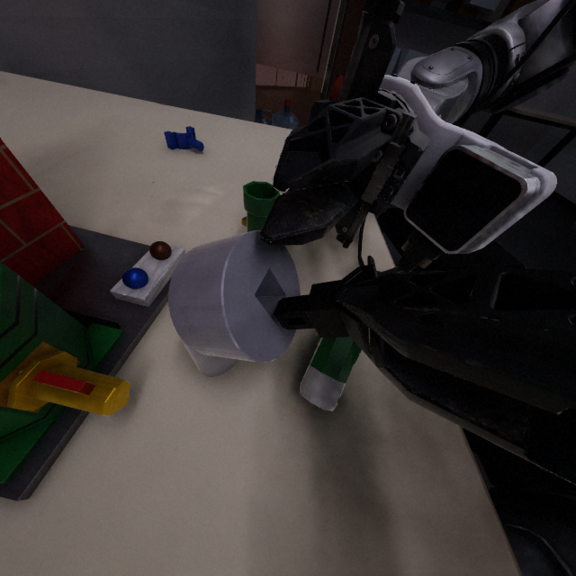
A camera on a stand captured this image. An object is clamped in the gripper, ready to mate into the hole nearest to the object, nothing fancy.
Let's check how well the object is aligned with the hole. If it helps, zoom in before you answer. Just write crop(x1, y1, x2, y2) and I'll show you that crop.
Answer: crop(230, 230, 390, 390)
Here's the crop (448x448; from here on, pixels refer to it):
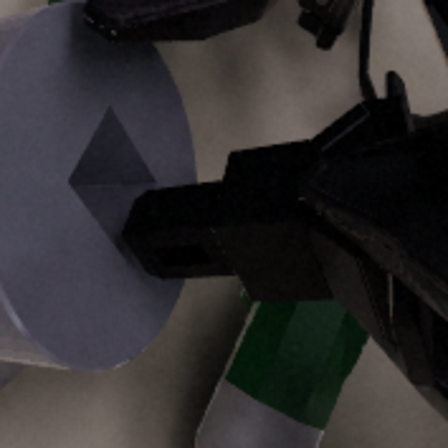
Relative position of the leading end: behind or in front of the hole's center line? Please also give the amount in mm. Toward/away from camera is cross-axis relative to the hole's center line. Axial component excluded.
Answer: 3.9 mm behind
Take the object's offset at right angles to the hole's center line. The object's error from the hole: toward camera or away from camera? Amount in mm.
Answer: Away from camera, 3.9 mm.
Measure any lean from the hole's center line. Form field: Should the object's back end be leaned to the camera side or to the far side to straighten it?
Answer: The back end should be leaned 3° to the camera side.
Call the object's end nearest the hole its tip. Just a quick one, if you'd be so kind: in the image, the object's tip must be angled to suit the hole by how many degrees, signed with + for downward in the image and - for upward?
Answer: -4°
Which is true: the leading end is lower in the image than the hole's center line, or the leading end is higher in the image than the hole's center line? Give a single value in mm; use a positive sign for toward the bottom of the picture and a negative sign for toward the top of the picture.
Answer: 9.2
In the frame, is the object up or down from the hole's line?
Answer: It's down from the line in the frame.
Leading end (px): (139, 236)
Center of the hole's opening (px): (117, 182)
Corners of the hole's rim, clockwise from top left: (109, 105), (156, 182), (124, 258), (67, 181)
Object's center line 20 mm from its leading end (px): (251, 225)
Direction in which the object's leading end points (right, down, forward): [-0.88, 0.14, 0.45]
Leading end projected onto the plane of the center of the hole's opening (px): (131, 236)
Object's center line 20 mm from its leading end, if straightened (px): (250, 236)
